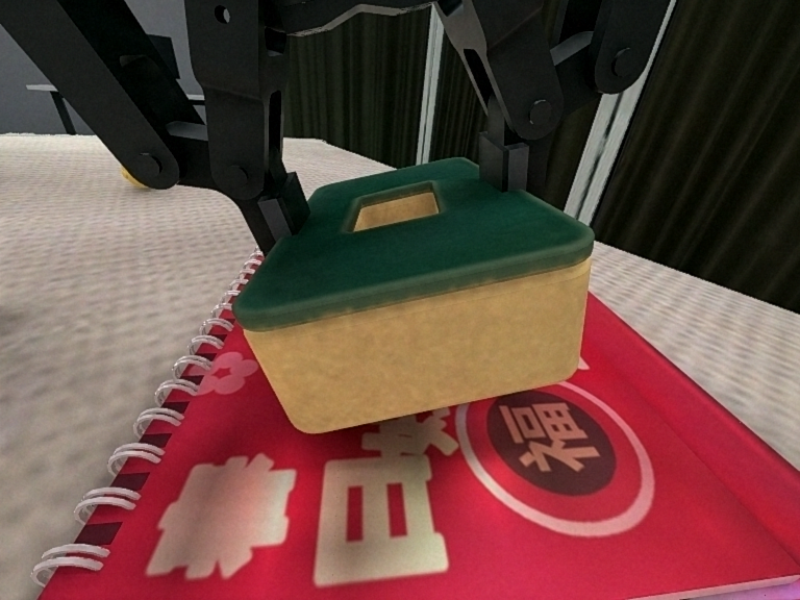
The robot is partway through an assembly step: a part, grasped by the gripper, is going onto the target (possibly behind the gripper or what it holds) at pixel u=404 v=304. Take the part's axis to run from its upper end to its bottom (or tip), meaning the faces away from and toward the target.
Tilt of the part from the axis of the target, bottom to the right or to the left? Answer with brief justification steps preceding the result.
Bottom at (412, 289)
30 mm back along its center line: (396, 208)
If it were straight, that would be at (420, 207)
The difference has a component of 23.4 px to the left
At about 3.14 px/mm, that's 23.4 / 3.14 = 7.5 mm
Its upper end leans asin(7.5 / 30) = 14° that way, so its bottom points to the right
=> Right
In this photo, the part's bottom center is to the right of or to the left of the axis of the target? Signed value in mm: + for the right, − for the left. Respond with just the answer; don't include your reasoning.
2.7
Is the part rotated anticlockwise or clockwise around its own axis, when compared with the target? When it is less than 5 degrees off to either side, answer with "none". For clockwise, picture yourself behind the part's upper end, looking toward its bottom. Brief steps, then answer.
Across its bottom, its midline runs from (321, 307) to (505, 271)
Matched to the target, that would run from (320, 309) to (504, 269)
So it's rolled about 2° clockwise
=> none
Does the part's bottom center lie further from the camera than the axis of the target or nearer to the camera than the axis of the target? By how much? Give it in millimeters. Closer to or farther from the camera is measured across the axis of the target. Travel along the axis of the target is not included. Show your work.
Bottom at (412, 289), target at (404, 304)
Gap along the axis ≈ 19.0 mm
Pushed straight on, it lands at (408, 331)
Its miss has a component of 26.2 px nearer to the camera
Scale that way ≈ 1.33 px/mm
Offset = 26.2 / 1.33 = 19.7 mm
=> 19.7 mm nearer
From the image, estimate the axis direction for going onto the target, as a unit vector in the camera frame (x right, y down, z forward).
[-0.07, 0.86, 0.51]
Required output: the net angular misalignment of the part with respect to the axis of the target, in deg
14
